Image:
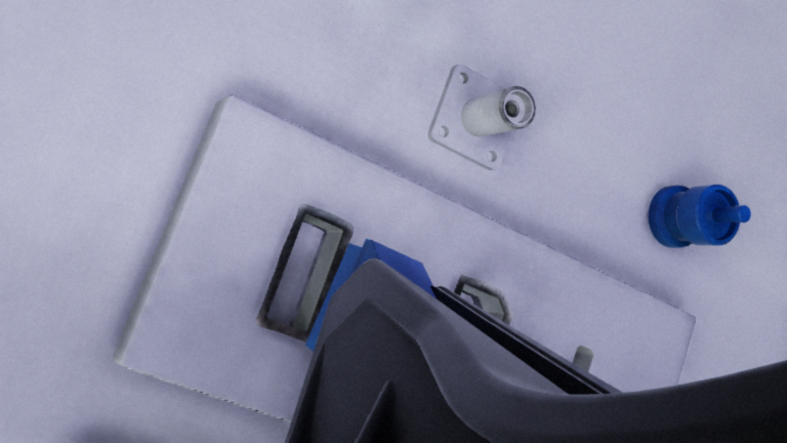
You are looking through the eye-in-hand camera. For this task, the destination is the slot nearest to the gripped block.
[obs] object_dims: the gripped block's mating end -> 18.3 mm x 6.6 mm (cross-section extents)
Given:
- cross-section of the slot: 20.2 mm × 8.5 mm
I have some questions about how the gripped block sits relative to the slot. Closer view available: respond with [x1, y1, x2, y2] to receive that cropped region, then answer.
[160, 123, 480, 443]
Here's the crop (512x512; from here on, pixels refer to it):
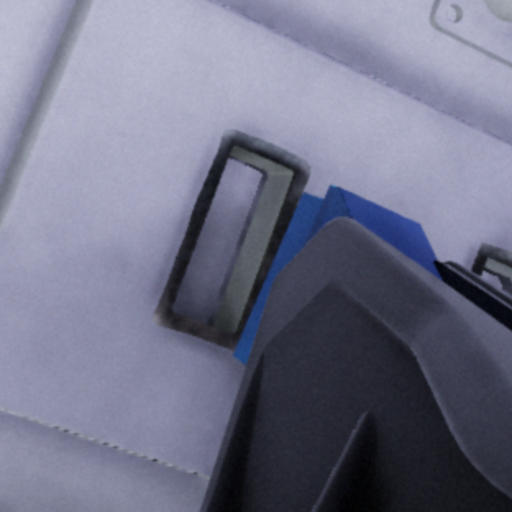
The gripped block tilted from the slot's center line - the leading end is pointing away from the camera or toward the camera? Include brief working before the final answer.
Leading end at [295, 284]
10 mm back along its center line: [329, 302]
If it were straight, that would be at [335, 290]
The difference has a component of 4.8 px toward the camera
At about 9.34 px/mm, that's 4.8 / 9.34 = 0.5 mm
Its rear end leans asin(0.5 / 10) = 3° that way, so its leading end points away from the camera
=> Away
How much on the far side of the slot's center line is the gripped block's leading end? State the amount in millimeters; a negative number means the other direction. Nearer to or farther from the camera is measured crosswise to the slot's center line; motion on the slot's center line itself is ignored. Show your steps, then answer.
Leading end at [295, 284], slot at [235, 239]
Gap along the axis ≈ 15.6 mm
Pushed straight in, it lands at [241, 278]
Its miss has a component of 9.9 px away from the camera
Scale that way ≈ 8.3 px/mm
Offset = 9.9 / 8.3 = 1.2 mm
=> 1.2
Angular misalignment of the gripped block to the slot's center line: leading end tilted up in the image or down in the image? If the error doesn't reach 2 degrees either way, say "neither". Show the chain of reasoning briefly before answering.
Leading end at [295, 284]
10 mm back along its center line: [329, 302]
If it were straight, that would be at [335, 290]
The difference has a component of 12.8 px down in the image
At about 10.33 px/mm, that's 12.8 / 10.33 = 1.2 mm
Its rear end leans asin(1.2 / 10) = 7° that way, so its leading end points up in the image
=> Up
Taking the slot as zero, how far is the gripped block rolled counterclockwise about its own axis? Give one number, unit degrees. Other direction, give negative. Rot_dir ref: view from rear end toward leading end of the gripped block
-1
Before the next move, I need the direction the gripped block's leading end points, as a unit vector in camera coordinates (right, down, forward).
[-0.38, -0.09, 0.92]
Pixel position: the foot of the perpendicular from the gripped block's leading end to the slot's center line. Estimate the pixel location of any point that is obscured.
[288, 242]
